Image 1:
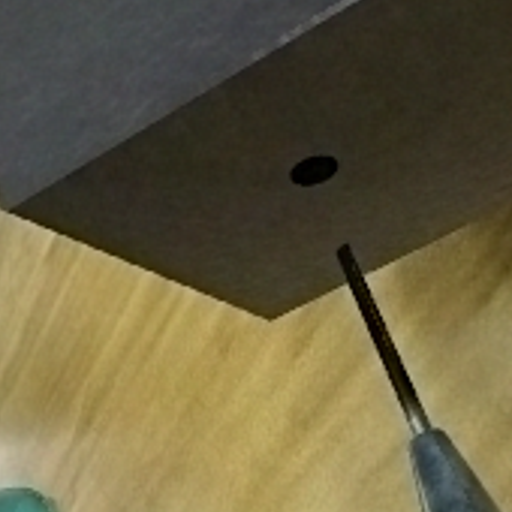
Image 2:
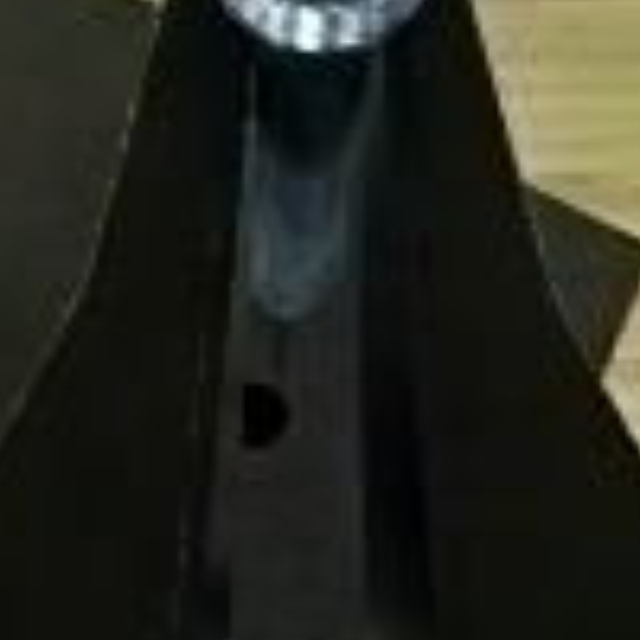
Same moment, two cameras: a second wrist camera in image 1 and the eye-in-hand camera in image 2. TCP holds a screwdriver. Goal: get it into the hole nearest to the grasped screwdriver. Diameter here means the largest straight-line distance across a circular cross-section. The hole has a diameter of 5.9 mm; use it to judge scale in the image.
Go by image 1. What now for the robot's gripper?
Tilt the screwdriver's tail end 4 deg to the left and 12 deg away from the viewer, pivoting on its leading end. Then push it straight in.
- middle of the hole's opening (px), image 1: [314, 171]
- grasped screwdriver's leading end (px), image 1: [341, 248]
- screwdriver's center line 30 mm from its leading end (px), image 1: [447, 487]
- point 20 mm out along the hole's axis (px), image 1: [363, 319]
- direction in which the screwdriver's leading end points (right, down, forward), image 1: [-0.36, -0.76, 0.55]
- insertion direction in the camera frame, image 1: [-0.31, -0.88, 0.37]
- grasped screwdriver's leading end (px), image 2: [278, 374]
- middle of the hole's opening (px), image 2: [255, 414]
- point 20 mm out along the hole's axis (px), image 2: [308, 335]
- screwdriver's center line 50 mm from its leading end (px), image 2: [298, 186]
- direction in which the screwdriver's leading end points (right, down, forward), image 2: [0.03, 0.23, 0.97]
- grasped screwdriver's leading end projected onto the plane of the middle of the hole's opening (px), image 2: [250, 417]
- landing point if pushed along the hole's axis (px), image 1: [315, 168]
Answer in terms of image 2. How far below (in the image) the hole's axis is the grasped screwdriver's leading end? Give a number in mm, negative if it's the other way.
0.2
